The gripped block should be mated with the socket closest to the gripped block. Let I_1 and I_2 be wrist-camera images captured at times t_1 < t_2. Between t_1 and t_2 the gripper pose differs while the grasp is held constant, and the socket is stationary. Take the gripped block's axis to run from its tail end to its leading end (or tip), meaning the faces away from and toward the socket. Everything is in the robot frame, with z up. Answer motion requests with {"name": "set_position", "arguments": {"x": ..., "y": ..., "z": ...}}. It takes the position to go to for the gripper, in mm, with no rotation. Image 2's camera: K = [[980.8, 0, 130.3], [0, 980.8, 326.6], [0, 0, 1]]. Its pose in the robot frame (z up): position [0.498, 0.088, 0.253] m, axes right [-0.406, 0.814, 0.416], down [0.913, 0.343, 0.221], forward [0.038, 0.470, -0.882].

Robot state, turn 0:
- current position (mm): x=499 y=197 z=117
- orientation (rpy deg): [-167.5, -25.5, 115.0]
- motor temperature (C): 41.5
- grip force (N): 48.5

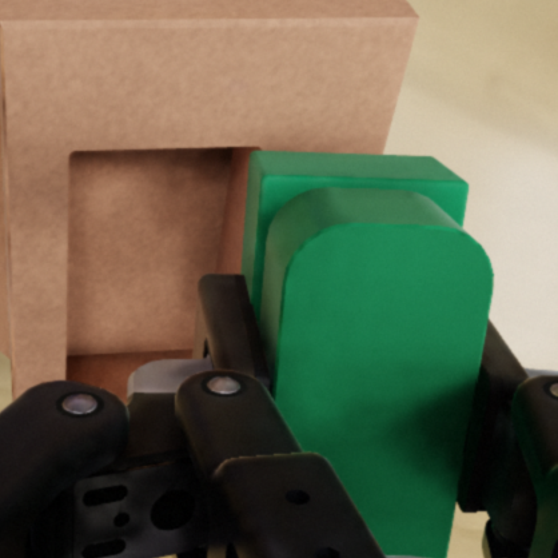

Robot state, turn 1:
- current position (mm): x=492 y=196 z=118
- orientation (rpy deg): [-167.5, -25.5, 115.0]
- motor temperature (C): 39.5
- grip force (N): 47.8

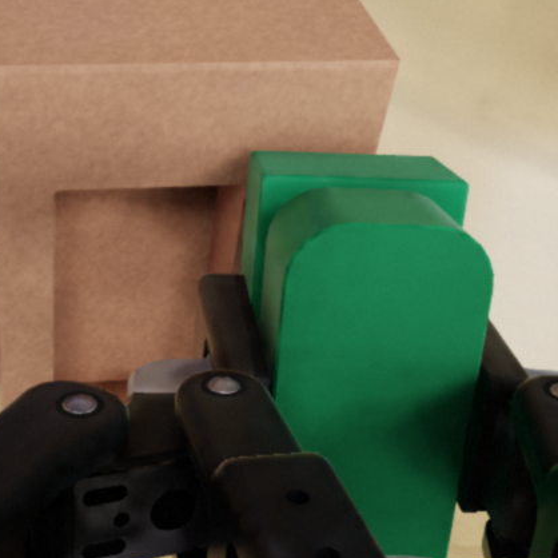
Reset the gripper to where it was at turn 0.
{"name": "set_position", "arguments": {"x": 499, "y": 197, "z": 117}}

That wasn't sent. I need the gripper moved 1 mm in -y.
{"name": "set_position", "arguments": {"x": 492, "y": 195, "z": 118}}

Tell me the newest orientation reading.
[-167.5, -25.5, 115.0]
